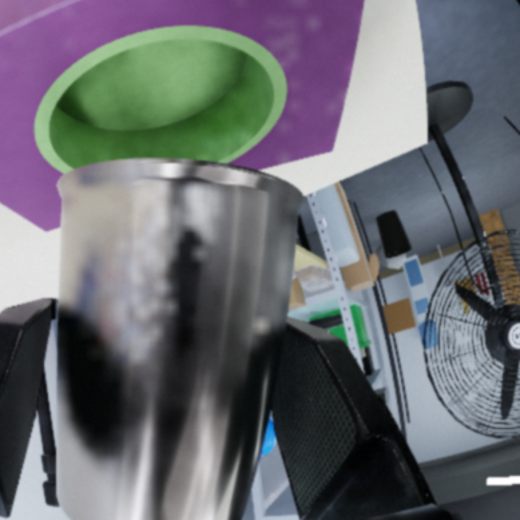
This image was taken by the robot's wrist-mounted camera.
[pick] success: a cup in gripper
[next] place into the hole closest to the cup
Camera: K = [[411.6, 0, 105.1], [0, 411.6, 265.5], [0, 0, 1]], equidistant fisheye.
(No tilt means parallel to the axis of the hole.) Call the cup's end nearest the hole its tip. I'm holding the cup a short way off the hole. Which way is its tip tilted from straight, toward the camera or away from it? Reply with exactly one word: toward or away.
toward
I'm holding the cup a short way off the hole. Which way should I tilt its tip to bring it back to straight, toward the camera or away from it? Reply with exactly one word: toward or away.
away
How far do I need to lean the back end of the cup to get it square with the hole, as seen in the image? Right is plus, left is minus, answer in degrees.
17°
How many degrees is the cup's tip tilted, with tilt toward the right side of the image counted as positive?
17°
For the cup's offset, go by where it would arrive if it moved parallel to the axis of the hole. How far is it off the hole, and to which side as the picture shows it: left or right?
1 mm to the left
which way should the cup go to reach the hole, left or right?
right
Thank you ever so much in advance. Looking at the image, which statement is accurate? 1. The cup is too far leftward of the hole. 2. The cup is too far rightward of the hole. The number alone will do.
1
